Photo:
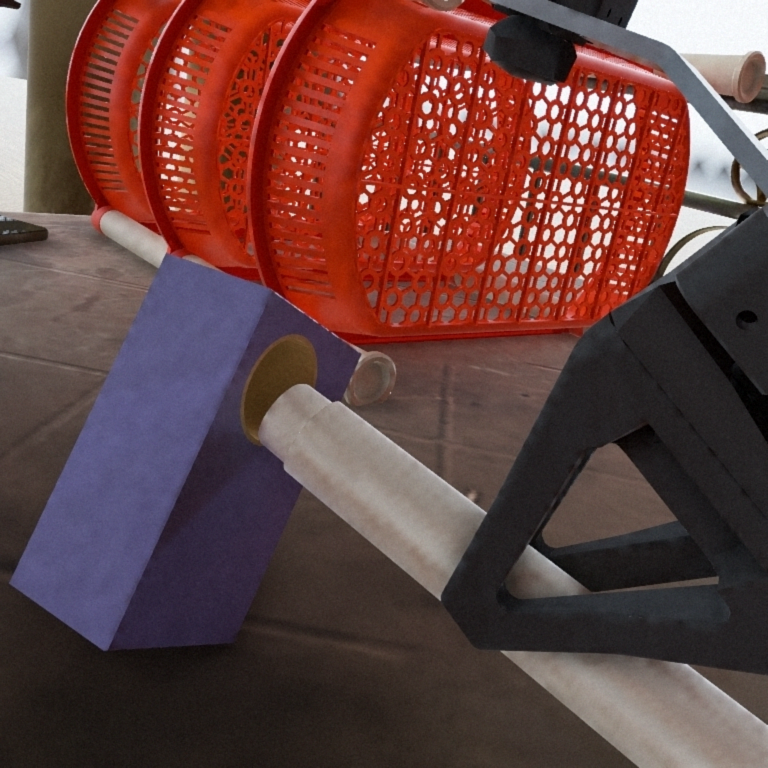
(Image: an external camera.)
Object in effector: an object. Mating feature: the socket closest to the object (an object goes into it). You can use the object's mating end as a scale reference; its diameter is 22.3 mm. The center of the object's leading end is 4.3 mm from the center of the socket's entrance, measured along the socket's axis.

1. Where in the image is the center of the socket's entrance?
x=280, y=390
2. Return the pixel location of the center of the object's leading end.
x=282, y=412
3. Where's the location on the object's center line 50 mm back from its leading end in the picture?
x=437, y=535
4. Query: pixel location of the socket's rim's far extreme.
x=307, y=402
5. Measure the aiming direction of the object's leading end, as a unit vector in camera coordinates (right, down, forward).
[-0.77, -0.58, 0.28]
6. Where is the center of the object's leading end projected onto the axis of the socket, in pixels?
x=293, y=396
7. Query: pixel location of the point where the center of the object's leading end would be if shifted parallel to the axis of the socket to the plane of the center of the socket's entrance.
x=270, y=406
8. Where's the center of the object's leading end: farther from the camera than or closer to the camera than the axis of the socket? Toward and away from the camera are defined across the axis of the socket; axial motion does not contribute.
Closer
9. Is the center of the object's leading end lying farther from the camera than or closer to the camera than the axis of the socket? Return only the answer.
Closer
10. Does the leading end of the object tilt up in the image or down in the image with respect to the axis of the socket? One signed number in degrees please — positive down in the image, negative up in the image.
-14
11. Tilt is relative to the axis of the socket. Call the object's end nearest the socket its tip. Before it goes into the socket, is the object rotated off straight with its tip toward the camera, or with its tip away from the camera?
It's rotated with its tip toward the camera.
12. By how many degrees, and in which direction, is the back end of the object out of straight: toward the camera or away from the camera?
12°, away from the camera
